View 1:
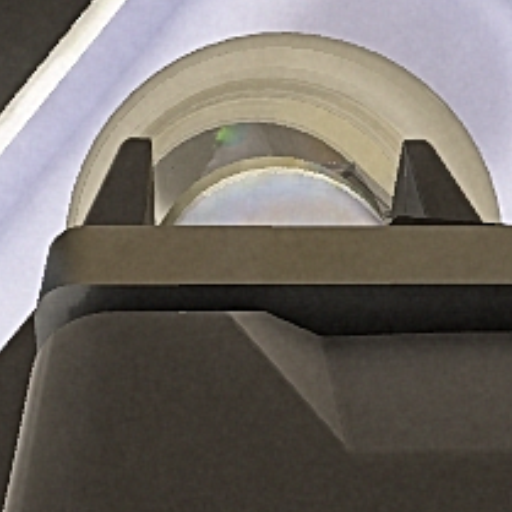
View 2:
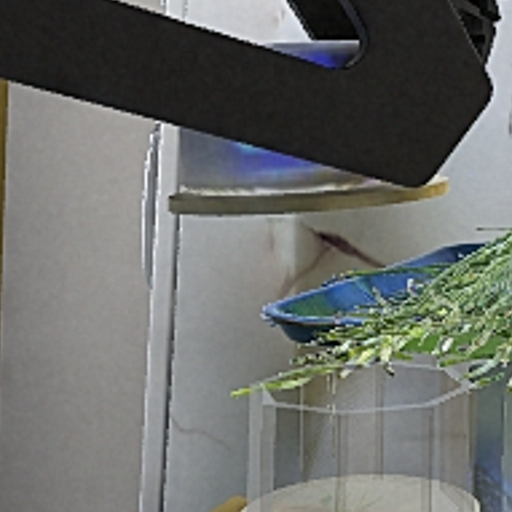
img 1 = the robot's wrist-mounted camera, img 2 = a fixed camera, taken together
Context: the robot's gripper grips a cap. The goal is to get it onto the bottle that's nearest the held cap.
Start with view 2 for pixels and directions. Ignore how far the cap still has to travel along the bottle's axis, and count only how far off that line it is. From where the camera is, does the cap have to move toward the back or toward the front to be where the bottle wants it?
front

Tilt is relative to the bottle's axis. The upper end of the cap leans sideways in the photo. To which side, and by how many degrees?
Left, 4°

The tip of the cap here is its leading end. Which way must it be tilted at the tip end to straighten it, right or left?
left

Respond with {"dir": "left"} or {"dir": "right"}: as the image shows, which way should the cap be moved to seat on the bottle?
{"dir": "right"}

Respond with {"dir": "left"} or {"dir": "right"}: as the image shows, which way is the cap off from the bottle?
{"dir": "left"}
